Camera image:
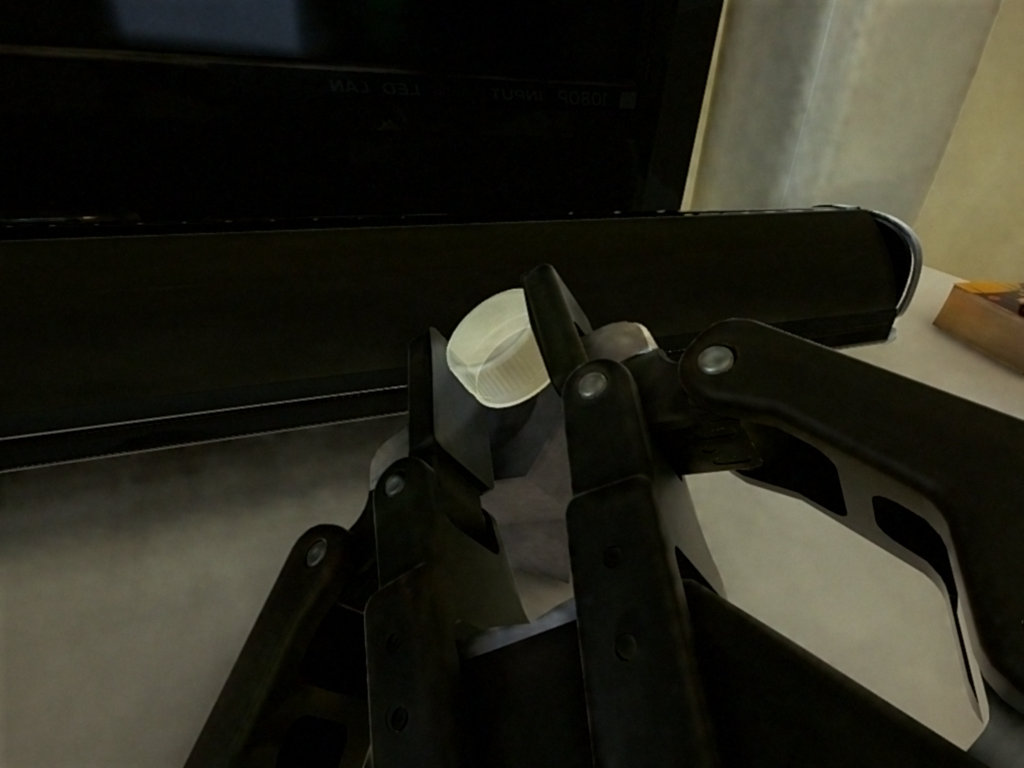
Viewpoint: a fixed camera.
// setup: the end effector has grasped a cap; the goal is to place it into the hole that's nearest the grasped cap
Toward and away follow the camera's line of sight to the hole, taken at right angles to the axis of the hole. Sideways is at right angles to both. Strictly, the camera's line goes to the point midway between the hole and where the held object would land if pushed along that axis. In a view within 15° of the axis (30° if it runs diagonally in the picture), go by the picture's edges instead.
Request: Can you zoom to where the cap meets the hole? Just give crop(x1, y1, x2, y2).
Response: crop(400, 190, 700, 490)
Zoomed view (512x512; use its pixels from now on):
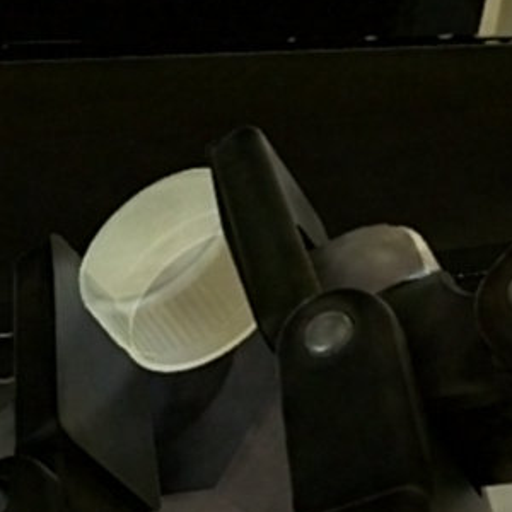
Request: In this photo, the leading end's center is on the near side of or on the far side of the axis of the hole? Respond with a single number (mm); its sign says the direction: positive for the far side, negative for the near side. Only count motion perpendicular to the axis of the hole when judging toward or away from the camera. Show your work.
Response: Leading end at [204, 296], hole at [151, 361]
Gap along the axis ≈ 5.9 mm
Pushed straight in, it lands at [224, 316]
Its miss has a component of 21.2 px to the near side
Scale that way ≈ 4.83 px/mm
Offset = 21.2 / 4.83 = 4.4 mm
Final answer: -4.4
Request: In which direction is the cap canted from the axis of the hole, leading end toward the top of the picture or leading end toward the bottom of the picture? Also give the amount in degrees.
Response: Down, 4°
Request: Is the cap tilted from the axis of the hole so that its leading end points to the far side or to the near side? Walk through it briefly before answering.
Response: If it were straight, the cap would be seen about 45° from end-on
It's seen about 55° from end-on
Its rear end leans 55 - 45 = 10° to the far side, so its leading end points to the near side
Final answer: Near side
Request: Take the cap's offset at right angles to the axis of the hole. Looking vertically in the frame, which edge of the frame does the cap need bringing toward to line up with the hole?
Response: The bottom edge
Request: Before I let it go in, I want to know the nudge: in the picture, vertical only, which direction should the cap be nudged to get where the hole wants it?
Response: Down
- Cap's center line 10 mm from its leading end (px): [166, 249]
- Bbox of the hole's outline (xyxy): [74, 280, 236, 449]
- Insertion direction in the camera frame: [0.50, 0.49, 0.71]
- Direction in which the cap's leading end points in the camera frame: [0.52, 0.62, 0.59]
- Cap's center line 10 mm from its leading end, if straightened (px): [168, 257]
